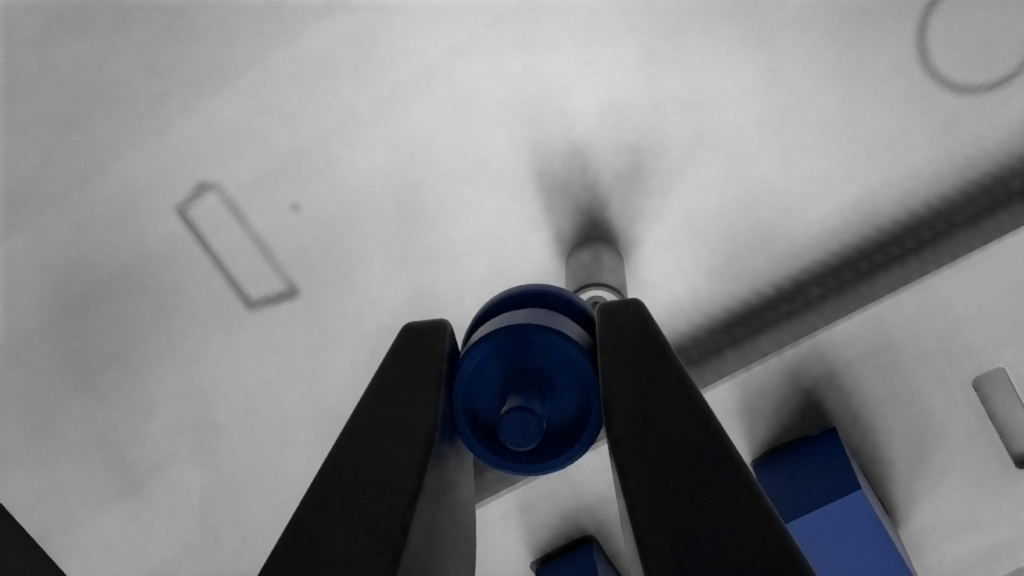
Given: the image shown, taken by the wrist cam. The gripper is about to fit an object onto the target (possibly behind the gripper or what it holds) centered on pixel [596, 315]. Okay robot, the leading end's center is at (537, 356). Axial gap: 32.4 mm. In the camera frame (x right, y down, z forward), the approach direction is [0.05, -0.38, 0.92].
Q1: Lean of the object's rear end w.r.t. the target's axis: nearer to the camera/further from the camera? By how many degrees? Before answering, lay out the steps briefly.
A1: Leading end at (537, 356)
20 mm back along its center line: (522, 420)
If it were straight, that would be at (530, 466)
The difference has a component of 43.0 px nearer to the camera
At about 10.94 px/mm, that's 43.0 / 10.94 = 3.9 mm
Its rear end leans asin(3.9 / 20) = 11° that way, so its leading end points further from the camera
Answer: Nearer, 11°
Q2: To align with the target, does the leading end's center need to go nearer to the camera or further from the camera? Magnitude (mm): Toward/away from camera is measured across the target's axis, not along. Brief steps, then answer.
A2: Leading end at (537, 356), target at (596, 315)
Gap along the axis ≈ 32.4 mm
Pushed straight on, it lands at (545, 240)
Its miss has a component of 74.8 px nearer to the camera
Scale that way ≈ 7.44 px/mm
Offset = 74.8 / 7.44 = 10.1 mm
Answer: Further, 10.1 mm
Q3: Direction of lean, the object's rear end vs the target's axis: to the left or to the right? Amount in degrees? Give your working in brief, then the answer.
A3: Leading end at (537, 356)
20 mm back along its center line: (522, 420)
If it were straight, that would be at (530, 466)
The difference has a component of 7.4 px to the left
At about 12.57 px/mm, that's 7.4 / 12.57 = 0.6 mm
Its rear end leans asin(0.6 / 20) = 2° that way, so its leading end points to the right
Answer: Left, 2°
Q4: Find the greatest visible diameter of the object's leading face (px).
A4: 150 px
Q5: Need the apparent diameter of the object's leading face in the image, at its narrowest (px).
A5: 144 px
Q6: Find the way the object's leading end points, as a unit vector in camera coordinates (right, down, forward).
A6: [0.08, -0.19, 0.98]
